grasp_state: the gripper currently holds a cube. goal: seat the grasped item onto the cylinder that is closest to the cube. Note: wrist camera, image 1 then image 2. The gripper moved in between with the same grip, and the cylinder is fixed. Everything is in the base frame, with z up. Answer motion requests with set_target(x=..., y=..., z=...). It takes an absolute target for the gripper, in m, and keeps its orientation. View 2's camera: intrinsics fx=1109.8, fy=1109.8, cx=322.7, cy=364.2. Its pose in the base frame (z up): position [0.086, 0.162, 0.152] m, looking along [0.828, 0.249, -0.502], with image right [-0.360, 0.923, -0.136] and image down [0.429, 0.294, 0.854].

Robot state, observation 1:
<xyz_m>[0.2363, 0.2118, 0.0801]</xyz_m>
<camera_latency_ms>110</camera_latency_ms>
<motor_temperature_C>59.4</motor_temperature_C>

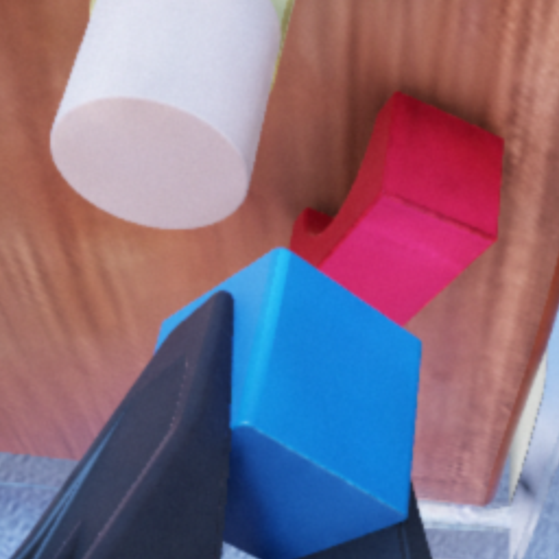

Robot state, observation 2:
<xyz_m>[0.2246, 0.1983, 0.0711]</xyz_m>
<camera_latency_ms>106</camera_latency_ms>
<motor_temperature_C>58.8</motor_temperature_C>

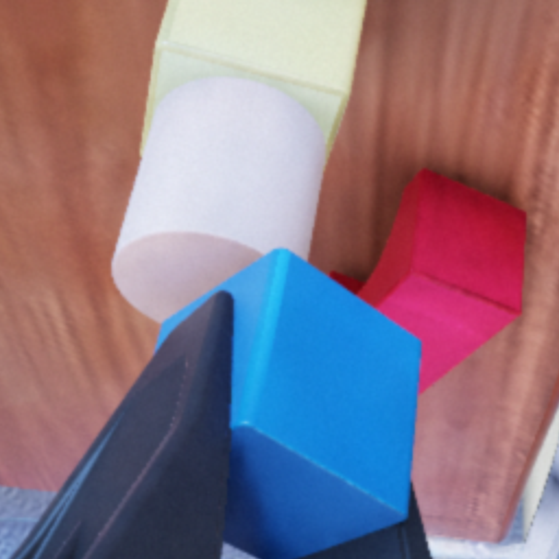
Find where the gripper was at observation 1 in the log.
[0.2363, 0.2118, 0.0801]
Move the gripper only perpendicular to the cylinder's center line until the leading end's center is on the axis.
set_target(x=0.2258, y=0.1844, z=0.0711)
